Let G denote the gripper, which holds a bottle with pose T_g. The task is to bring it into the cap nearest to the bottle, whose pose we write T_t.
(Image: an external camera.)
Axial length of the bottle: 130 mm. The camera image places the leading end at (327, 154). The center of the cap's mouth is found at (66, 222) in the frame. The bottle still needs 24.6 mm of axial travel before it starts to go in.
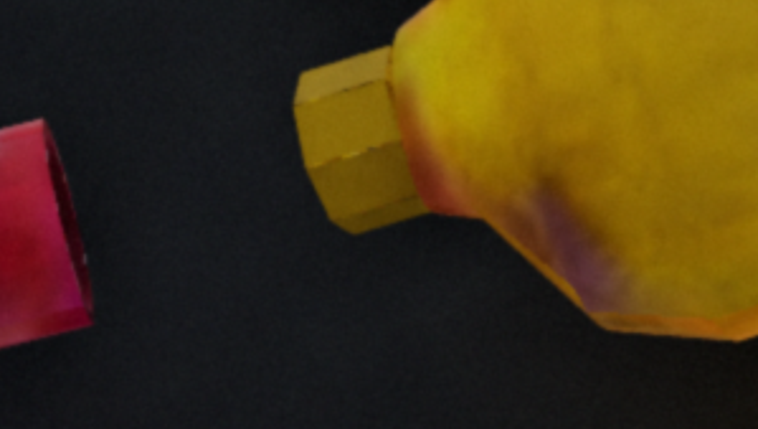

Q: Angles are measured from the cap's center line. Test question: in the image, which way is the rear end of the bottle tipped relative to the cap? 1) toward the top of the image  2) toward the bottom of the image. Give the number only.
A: 1
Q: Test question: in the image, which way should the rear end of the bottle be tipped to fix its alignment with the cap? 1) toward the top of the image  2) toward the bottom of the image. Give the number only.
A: 2
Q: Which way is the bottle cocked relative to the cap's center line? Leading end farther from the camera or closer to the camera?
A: Farther
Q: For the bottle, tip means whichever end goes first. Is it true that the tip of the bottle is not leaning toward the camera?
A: Yes
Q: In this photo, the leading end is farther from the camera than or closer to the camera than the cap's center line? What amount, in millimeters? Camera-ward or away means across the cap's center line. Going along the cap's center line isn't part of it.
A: Can't tell exactly from this view: somewhere between 8.0 mm closer and 4.0 mm farther. A closer look or another angle would help.
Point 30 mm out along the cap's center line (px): (388, 149)
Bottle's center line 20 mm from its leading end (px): (532, 91)
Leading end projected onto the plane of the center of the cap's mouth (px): (63, 214)
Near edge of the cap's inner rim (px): (59, 224)
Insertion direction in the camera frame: [-0.97, 0.22, 0.06]
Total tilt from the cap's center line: 16°
